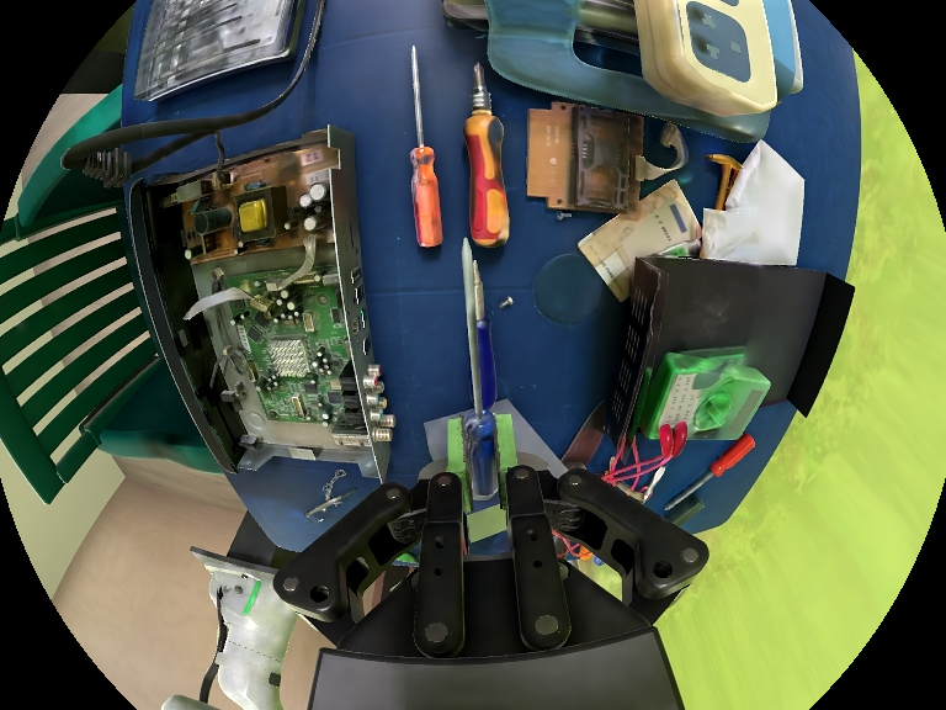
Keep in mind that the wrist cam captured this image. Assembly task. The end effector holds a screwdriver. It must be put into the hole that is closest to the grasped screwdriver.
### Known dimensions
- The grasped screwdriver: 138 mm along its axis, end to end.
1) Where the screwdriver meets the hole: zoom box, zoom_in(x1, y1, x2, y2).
zoom_in(420, 400, 550, 530)
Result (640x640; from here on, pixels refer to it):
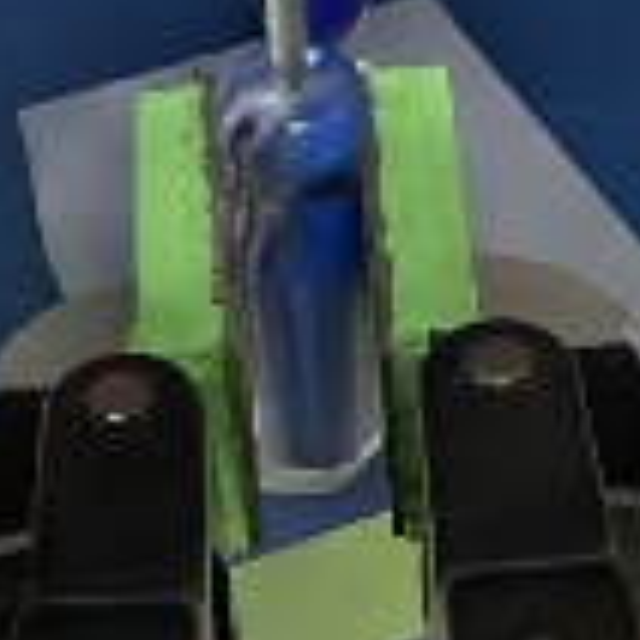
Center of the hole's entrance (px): (299, 430)
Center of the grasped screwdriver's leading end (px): (316, 427)
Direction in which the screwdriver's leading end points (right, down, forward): [0.06, 0.80, 0.60]
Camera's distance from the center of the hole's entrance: 19.7 cm
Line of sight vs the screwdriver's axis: 31 degrees
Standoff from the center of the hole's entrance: 1.4 mm
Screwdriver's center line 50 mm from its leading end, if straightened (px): (298, 99)
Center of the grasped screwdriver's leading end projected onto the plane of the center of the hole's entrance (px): (316, 434)
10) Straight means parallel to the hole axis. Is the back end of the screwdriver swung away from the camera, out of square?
No
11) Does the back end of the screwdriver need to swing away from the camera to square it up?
Yes
